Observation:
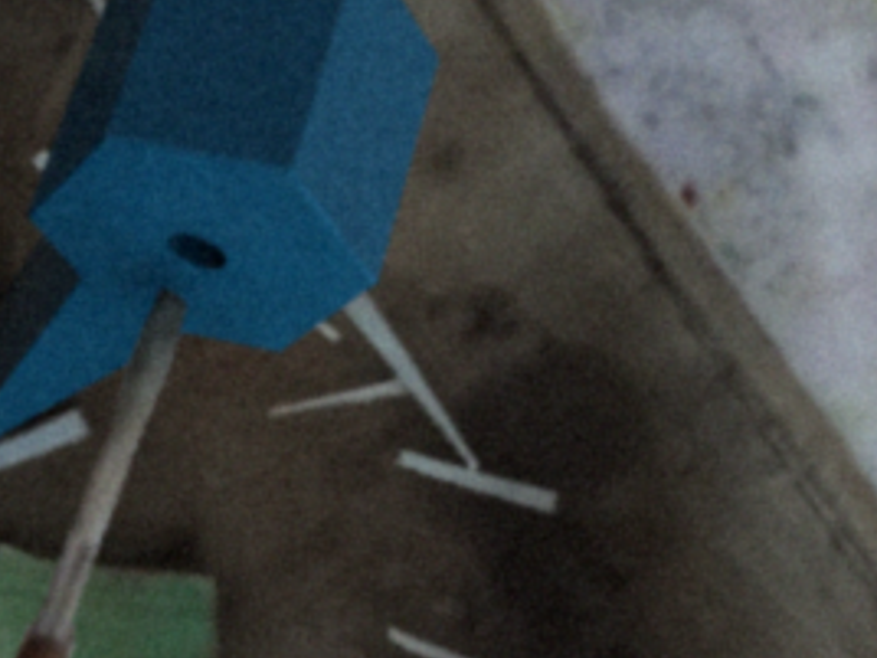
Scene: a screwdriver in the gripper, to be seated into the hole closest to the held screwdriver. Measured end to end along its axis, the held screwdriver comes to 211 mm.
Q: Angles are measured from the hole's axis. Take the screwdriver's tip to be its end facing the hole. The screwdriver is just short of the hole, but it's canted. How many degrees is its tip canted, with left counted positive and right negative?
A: -2°
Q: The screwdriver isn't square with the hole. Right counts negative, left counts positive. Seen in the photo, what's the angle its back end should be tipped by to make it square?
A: -2°
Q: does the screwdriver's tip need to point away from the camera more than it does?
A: no
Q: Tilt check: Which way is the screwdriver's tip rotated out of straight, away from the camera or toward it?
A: The tip is rotated 5° away from the camera.
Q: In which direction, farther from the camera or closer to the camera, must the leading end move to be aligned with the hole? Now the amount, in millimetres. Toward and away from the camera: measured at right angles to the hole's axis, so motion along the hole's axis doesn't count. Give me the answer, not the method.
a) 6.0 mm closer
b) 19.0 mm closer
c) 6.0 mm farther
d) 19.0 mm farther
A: a
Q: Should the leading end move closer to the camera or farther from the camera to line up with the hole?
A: closer
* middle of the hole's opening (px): (197, 251)
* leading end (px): (174, 294)
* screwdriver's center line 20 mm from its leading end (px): (126, 425)
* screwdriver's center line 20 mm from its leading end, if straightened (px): (128, 434)
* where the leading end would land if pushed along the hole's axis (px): (180, 276)
